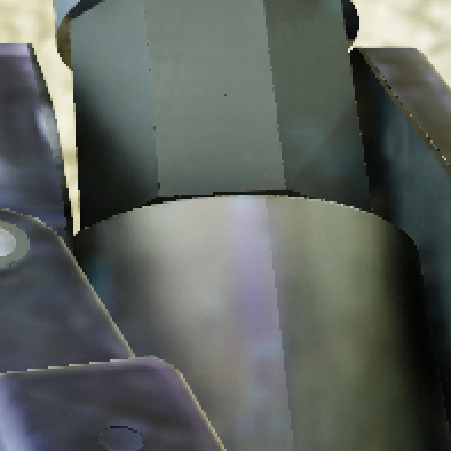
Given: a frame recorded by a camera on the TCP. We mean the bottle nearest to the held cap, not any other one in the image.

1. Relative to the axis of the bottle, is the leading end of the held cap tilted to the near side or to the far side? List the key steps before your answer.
Leading end at (227, 270)
10 mm back along its center line: (238, 384)
If it were straight, that would be at (238, 385)
The difference has a component of 1.0 px to the near side
At about 3.59 px/mm, that's 1.0 / 3.59 = 0.3 mm
Its tail end leans asin(0.3 / 10) = 2° that way, so its leading end points to the far side
So: Far side
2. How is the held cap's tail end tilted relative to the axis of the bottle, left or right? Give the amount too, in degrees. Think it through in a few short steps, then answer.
Leading end at (227, 270)
10 mm back along its center line: (238, 384)
If it were straight, that would be at (238, 385)
The difference has a component of 0.3 px right
At about 12.22 px/mm, that's 0.3 / 12.22 = 0.0 mm
Its tail end leans asin(0.0 / 10) = 0° that way
So: 0°
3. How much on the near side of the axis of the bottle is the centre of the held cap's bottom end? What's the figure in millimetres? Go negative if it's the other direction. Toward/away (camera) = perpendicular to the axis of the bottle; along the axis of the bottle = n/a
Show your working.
Leading end at (227, 270), bottle at (225, 247)
Gap along the axis ≈ 3.3 mm
Pushed straight on, it lands at (223, 234)
Its miss has a component of 13.1 px to the near side
Scale that way ≈ 4.16 px/mm
Offset = 13.1 / 4.16 = 3.1 mm
So: 3.1
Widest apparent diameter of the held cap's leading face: 379 px
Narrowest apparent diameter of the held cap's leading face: 141 px
